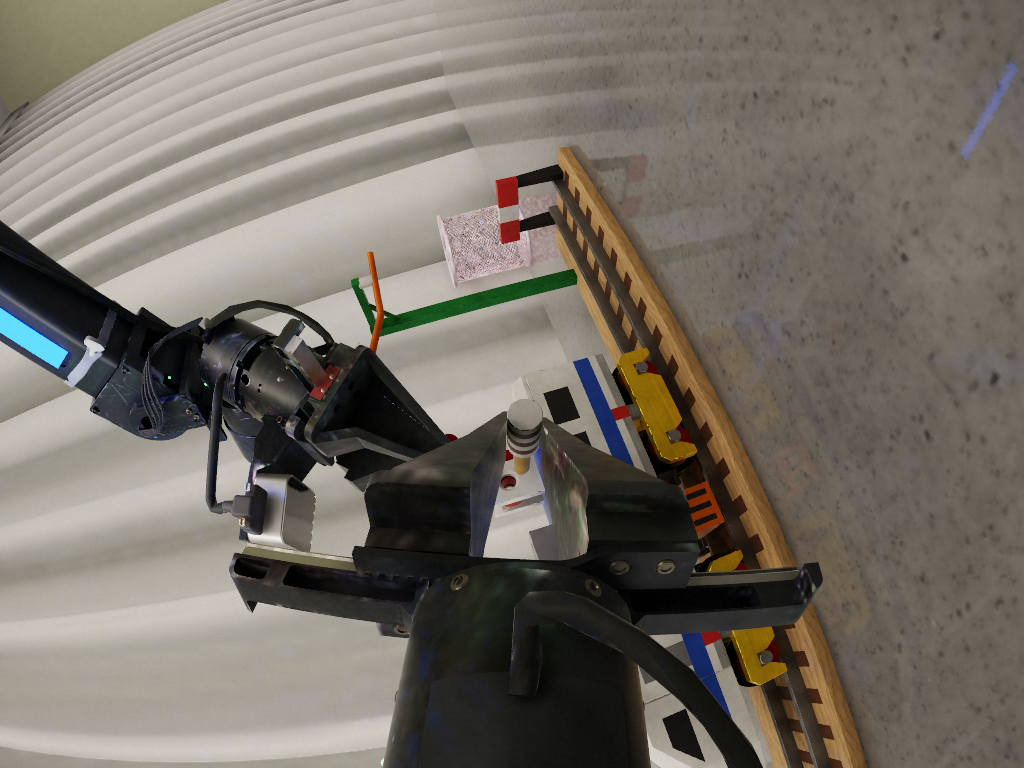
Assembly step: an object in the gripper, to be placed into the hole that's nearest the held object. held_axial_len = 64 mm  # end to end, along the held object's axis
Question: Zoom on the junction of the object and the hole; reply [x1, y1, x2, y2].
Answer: [490, 420, 590, 520]
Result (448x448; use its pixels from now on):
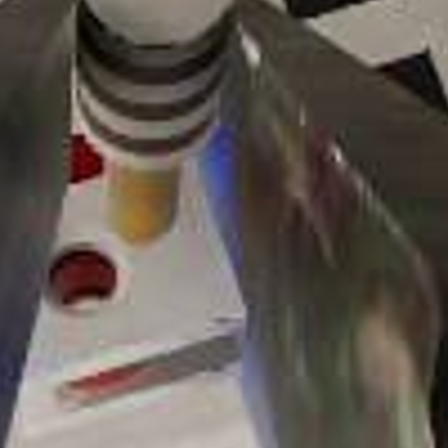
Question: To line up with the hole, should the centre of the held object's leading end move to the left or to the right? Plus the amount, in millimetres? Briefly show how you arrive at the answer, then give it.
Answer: Leading end at (139, 234), hole at (81, 271)
Gap along the axis ≈ 18.9 mm
Pushed straight in, it lands at (139, 287)
Its miss has a component of 57.2 px to the right
Scale that way ≈ 8.44 px/mm
Offset = 57.2 / 8.44 = 6.8 mm
Final answer: Left, 6.8 mm
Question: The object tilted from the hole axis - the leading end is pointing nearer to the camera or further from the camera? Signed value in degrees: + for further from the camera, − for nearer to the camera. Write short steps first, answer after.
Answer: If it were straight, the object would be seen about 20° from end-on
It's seen about 21° from end-on
Its rear end leans 21 - 20 = 1° further from the camera, so its leading end points nearer to the camera
Final answer: -1
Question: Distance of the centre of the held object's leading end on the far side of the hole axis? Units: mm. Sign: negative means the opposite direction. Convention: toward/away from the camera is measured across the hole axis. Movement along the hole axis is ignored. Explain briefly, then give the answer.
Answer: Leading end at (139, 234), hole at (81, 271)
Gap along the axis ≈ 18.9 mm
Pushed straight in, it lands at (139, 287)
Its miss has a component of 17.9 px nearer to the camera
Scale that way ≈ 7.95 px/mm
Offset = 17.9 / 7.95 = 2.3 mm
Final answer: -2.3
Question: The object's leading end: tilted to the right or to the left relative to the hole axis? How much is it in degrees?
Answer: Left, 2°
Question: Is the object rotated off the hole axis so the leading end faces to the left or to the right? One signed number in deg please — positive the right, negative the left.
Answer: -2
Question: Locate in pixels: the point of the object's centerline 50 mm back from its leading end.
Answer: (152, 41)
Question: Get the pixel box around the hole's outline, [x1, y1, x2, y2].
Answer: [38, 232, 123, 311]
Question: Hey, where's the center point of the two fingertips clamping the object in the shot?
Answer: (158, 14)
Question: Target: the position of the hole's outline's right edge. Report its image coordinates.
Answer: (124, 270)
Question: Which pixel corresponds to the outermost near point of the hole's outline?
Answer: (82, 312)
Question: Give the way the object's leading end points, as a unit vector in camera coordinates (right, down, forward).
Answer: [-0.01, 0.51, 0.86]
